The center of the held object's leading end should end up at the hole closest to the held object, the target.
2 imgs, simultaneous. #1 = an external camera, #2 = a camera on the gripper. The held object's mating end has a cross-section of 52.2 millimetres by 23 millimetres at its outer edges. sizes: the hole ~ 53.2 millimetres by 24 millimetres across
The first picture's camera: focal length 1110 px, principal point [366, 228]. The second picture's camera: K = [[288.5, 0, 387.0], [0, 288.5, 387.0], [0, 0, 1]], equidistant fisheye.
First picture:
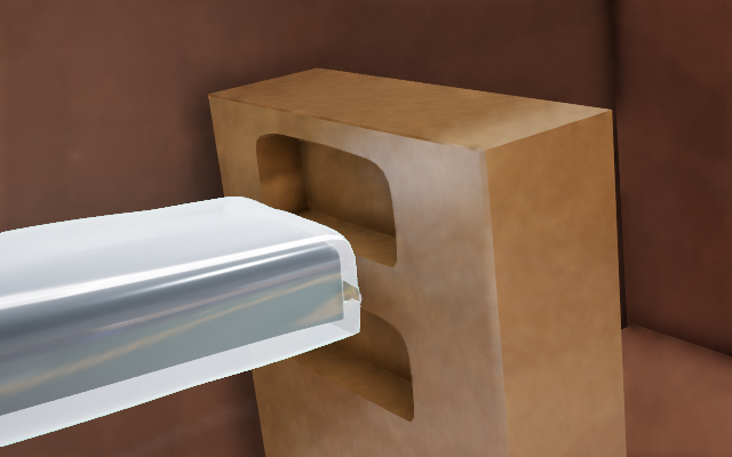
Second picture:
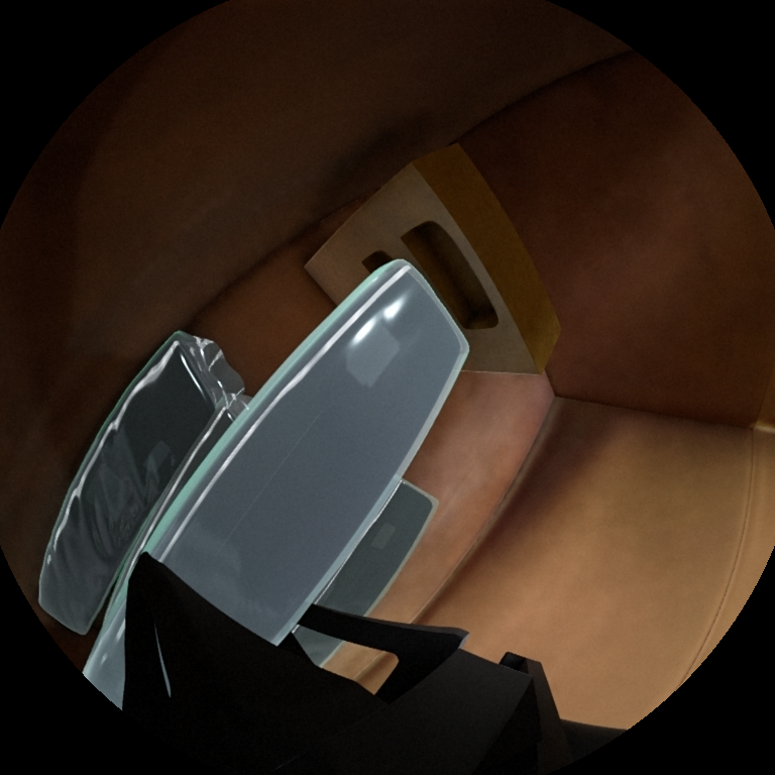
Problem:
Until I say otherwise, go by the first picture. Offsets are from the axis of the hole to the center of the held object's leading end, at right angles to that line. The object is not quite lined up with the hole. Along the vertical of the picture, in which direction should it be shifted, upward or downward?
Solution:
Upward

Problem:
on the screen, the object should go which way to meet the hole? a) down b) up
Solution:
b

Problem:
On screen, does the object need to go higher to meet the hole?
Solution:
Yes

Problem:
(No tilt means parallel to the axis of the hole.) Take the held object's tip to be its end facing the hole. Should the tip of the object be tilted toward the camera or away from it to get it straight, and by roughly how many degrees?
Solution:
Toward the camera, 3°

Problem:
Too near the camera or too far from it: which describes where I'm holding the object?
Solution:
Too near the camera.

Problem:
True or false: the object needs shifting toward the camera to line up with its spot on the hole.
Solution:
False

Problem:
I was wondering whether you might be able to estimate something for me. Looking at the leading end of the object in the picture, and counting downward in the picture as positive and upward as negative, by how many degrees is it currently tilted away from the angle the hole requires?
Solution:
+3°

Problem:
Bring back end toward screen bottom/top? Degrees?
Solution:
Toward screen bottom, 3°

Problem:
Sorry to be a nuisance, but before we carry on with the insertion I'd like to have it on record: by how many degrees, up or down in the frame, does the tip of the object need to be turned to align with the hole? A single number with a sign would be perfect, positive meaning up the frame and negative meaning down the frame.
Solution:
+3°
